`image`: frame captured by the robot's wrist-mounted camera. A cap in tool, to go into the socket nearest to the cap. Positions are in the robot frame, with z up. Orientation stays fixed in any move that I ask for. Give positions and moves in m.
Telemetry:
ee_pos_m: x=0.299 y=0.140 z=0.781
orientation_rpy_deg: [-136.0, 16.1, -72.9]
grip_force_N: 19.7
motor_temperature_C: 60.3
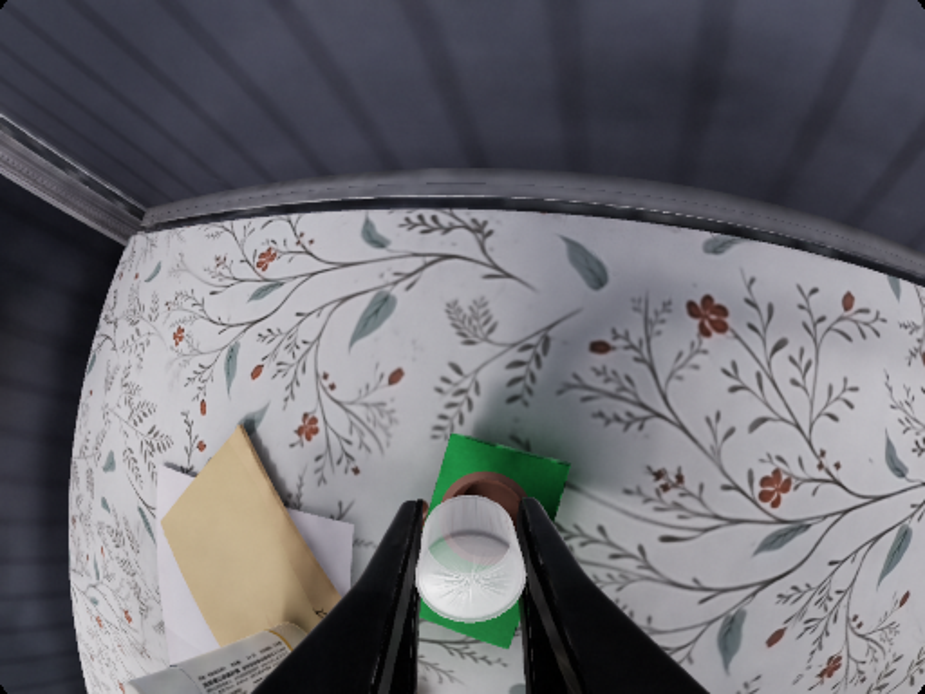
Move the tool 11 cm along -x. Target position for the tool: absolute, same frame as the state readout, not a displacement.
x=0.189 y=0.140 z=0.781
